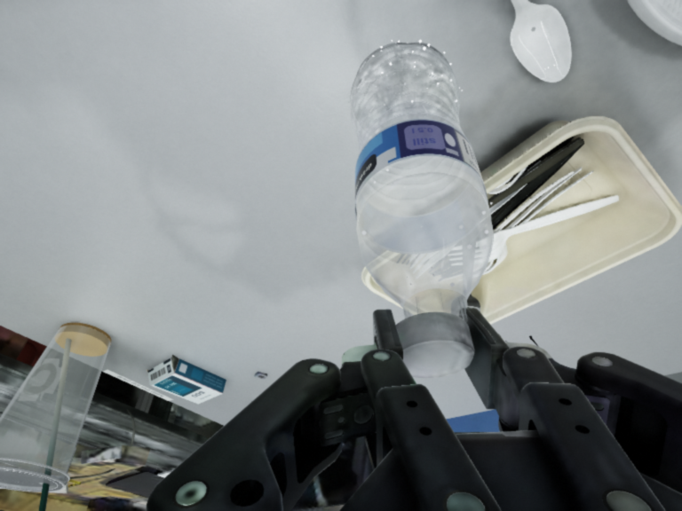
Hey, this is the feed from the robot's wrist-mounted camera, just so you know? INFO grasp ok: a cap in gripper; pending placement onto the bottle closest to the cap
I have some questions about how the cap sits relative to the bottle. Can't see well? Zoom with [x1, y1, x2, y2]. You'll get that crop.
[350, 250, 520, 420]
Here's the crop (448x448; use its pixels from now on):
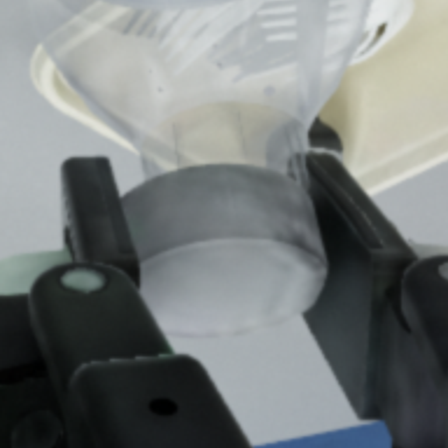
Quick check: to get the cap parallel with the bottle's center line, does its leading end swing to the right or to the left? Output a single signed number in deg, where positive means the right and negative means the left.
+2
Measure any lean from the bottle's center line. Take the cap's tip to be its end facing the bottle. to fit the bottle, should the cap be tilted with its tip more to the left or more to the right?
right
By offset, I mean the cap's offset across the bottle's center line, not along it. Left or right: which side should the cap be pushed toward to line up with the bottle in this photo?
right
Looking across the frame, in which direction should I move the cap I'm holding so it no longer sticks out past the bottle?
To the right.
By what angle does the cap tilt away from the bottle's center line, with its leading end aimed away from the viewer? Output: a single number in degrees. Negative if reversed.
-1
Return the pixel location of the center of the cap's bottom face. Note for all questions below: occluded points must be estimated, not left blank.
x=206, y=217
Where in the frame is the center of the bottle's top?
x=230, y=203
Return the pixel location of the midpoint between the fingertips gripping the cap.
x=195, y=213
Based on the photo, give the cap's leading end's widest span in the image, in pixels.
209
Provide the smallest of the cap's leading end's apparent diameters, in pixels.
106
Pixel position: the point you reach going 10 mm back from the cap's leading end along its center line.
x=218, y=281
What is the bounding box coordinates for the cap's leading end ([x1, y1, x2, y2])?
[103, 159, 311, 267]
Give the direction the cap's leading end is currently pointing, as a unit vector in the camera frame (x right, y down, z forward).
[-0.02, -0.75, 0.66]
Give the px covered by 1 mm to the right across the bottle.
7.1
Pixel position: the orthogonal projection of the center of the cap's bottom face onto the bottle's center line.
x=232, y=214
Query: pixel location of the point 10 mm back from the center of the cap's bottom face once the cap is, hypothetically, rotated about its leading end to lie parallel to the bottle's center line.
x=215, y=280
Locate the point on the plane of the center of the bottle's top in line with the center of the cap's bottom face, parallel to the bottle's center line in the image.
x=205, y=206
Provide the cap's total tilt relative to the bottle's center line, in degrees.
2
